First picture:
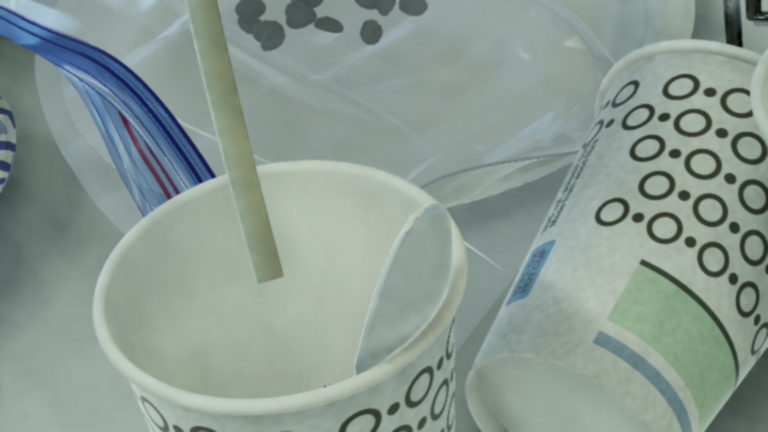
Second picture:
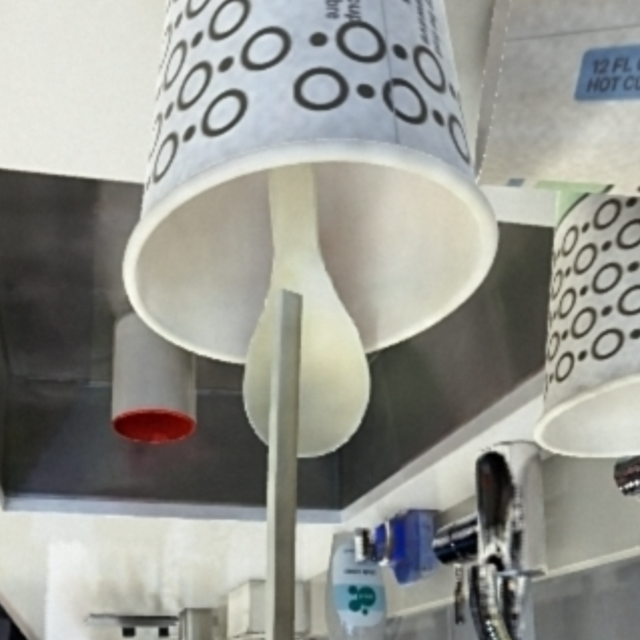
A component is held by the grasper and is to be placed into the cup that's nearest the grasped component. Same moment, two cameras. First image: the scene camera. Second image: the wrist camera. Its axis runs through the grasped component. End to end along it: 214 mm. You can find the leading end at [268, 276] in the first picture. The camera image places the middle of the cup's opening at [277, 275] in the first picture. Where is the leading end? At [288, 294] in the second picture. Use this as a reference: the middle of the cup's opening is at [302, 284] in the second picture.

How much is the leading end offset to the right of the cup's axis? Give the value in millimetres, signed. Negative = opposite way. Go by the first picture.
-2.1

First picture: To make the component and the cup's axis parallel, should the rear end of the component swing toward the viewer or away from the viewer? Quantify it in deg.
away, 1°

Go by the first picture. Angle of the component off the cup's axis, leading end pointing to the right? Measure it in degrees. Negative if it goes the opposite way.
0

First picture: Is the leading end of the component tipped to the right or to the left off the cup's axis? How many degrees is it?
0°

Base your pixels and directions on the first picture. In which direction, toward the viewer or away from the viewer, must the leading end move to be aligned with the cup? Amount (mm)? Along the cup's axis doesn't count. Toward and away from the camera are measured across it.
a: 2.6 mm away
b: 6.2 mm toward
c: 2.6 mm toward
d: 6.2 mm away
a

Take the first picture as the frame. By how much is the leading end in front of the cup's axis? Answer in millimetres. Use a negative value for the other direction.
+2.6

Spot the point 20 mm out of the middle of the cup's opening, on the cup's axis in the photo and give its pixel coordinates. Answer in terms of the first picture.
[264, 208]

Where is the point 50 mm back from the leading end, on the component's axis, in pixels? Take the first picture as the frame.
[232, 105]

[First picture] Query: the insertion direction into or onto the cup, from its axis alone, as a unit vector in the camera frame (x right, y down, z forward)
[0.12, 0.78, 0.62]

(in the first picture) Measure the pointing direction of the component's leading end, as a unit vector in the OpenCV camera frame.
[0.12, 0.76, 0.63]

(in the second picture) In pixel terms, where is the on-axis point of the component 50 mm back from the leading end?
[287, 490]

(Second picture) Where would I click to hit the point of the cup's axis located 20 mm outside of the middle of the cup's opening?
[303, 360]

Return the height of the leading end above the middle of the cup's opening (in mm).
2.3 mm

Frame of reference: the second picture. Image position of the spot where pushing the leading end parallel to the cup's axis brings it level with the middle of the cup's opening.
[288, 286]

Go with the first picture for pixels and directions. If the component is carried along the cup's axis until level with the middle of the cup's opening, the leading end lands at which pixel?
[270, 283]
